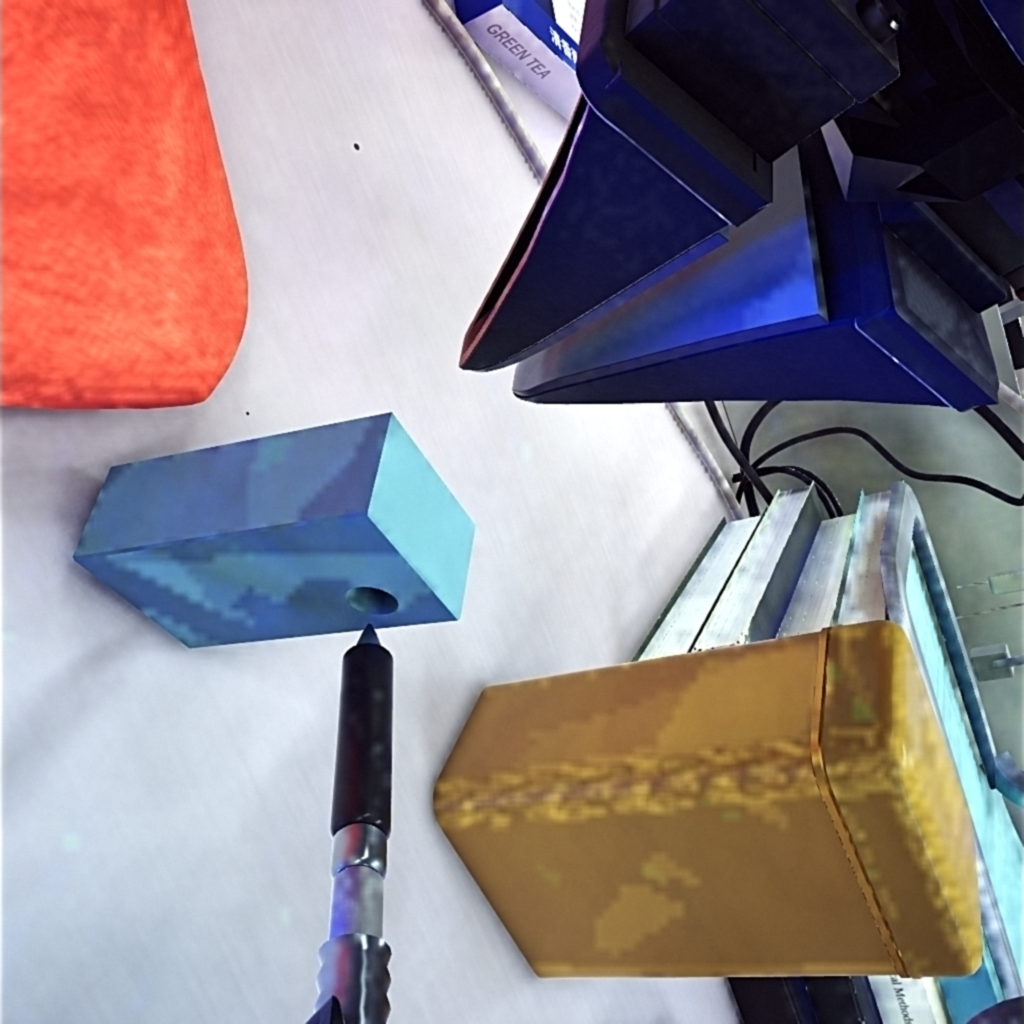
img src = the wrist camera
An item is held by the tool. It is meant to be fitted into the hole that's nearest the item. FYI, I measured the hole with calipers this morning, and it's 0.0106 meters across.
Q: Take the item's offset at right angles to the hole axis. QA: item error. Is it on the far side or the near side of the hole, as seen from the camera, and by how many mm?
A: Far side, 8.9 mm

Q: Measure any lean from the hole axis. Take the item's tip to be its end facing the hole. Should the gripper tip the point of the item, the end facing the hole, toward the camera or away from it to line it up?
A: Toward the camera

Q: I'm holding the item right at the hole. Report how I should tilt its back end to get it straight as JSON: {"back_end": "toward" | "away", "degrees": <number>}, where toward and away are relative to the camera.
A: {"back_end": "away", "degrees": 21.8}

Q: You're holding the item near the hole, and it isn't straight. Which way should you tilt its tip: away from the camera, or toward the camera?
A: toward

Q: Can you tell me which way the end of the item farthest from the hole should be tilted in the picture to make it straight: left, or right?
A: Left

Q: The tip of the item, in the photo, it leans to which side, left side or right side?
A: left
